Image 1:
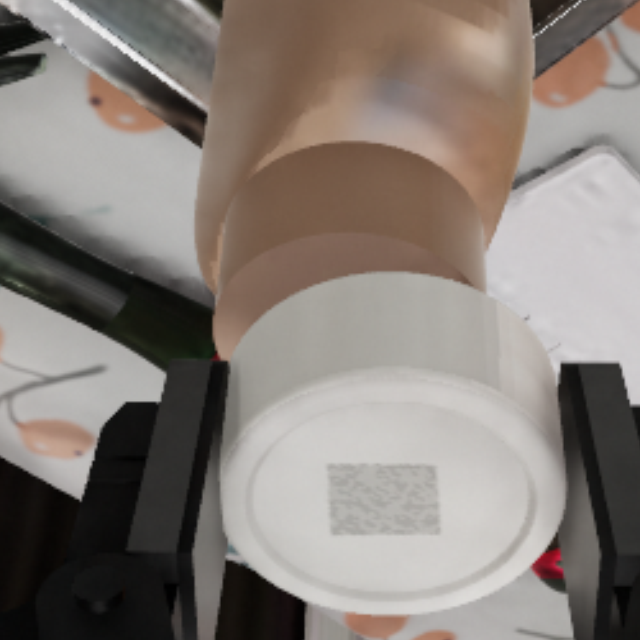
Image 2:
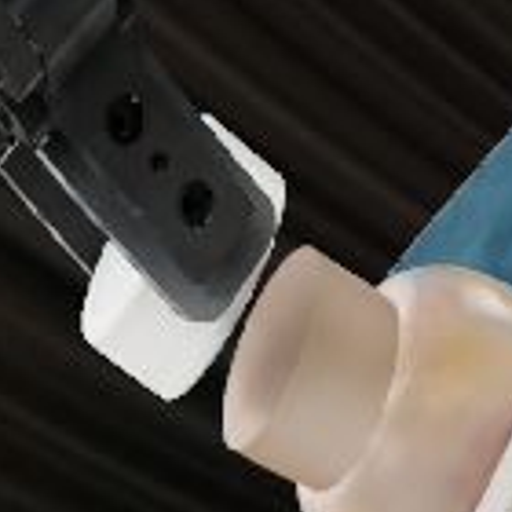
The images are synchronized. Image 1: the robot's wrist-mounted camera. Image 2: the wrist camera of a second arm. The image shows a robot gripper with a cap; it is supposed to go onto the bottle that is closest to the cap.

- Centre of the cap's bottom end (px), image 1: (390, 398)
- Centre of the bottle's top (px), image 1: (351, 335)
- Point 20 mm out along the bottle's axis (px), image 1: (347, 453)
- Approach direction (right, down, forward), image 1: [0.01, -0.66, 0.75]
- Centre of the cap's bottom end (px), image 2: (219, 284)
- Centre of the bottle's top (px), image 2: (268, 345)
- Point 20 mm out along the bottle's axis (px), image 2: (177, 289)
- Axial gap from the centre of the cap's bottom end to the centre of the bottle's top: 14 mm
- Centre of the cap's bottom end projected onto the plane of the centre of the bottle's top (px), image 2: (284, 326)
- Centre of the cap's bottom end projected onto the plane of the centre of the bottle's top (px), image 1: (390, 315)

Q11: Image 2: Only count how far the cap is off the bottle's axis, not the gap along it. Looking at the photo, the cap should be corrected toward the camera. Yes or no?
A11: No

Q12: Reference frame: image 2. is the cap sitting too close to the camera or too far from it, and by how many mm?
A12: too close to the camera, 5 mm

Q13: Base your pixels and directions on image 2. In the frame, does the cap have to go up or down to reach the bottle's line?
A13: It has to go down in the frame.

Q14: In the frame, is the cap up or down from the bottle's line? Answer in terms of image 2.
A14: It's up from the line in the frame.

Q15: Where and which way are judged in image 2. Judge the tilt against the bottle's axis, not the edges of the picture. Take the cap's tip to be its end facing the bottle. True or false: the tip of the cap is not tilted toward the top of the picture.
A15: True

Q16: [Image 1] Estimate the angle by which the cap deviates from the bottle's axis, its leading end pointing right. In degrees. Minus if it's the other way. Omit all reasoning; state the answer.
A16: 0
